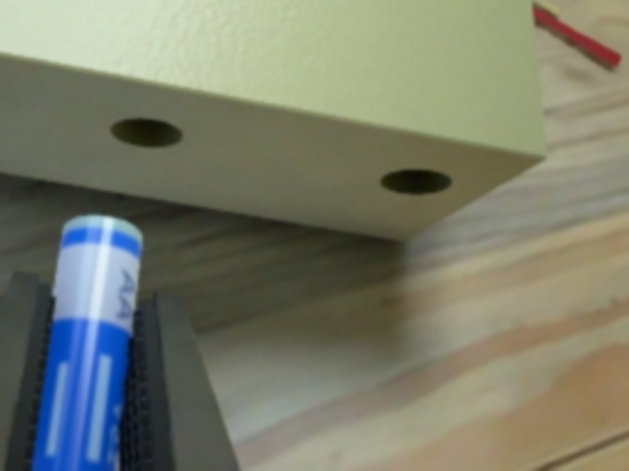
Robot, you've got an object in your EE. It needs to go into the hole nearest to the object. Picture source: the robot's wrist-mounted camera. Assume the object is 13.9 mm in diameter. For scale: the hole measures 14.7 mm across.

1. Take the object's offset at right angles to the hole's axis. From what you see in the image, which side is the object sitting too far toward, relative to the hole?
The left

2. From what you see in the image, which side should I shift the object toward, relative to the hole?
The right

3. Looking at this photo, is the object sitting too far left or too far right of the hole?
It's sitting too far left.

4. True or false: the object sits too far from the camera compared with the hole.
False

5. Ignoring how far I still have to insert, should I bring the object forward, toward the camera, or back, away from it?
I should bring it back.

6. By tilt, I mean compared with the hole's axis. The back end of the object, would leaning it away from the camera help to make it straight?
Yes
